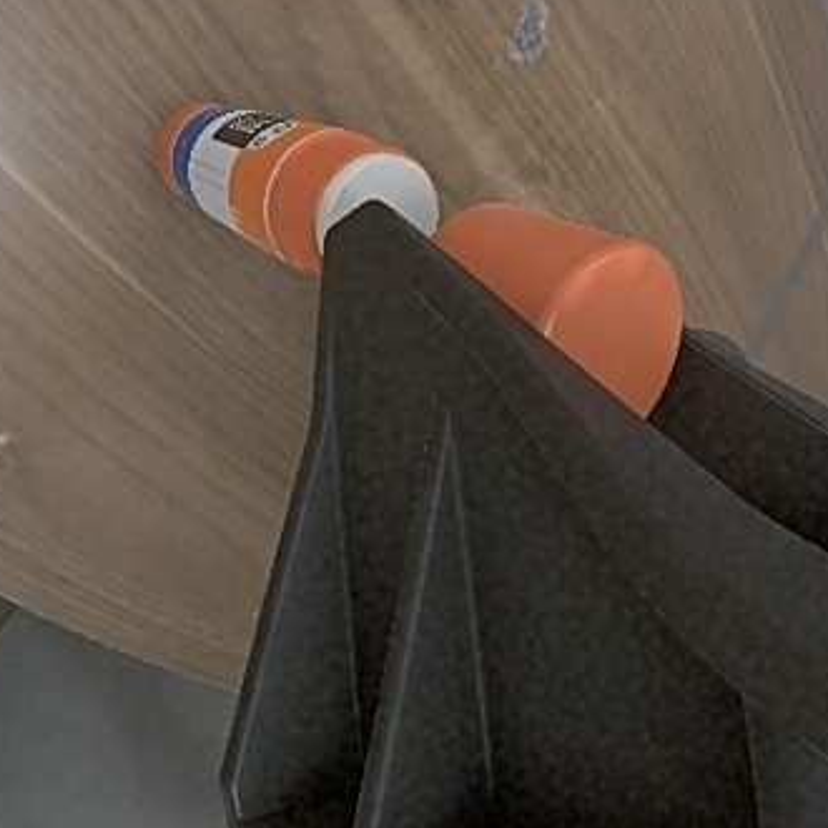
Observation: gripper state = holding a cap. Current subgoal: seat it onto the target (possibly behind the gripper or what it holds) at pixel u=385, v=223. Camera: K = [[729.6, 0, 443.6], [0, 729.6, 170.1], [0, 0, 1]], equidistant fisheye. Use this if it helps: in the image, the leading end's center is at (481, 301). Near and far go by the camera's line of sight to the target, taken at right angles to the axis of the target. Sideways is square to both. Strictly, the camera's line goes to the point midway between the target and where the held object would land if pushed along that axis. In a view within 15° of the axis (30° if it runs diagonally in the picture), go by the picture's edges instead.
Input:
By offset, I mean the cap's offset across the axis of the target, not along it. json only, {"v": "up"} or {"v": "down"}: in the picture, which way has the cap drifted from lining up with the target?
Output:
{"v": "down"}
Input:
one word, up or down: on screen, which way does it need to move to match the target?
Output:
up
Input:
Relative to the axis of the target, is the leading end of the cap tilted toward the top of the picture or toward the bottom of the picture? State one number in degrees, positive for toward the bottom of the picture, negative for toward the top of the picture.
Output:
-0.3
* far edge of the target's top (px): (435, 245)
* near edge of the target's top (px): (329, 199)
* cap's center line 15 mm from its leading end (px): (559, 335)
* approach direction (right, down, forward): [-0.60, -0.14, 0.79]
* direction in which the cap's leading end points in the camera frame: [-0.59, -0.15, 0.79]
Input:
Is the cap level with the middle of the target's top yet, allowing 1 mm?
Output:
no
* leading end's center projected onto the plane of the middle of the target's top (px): (379, 255)
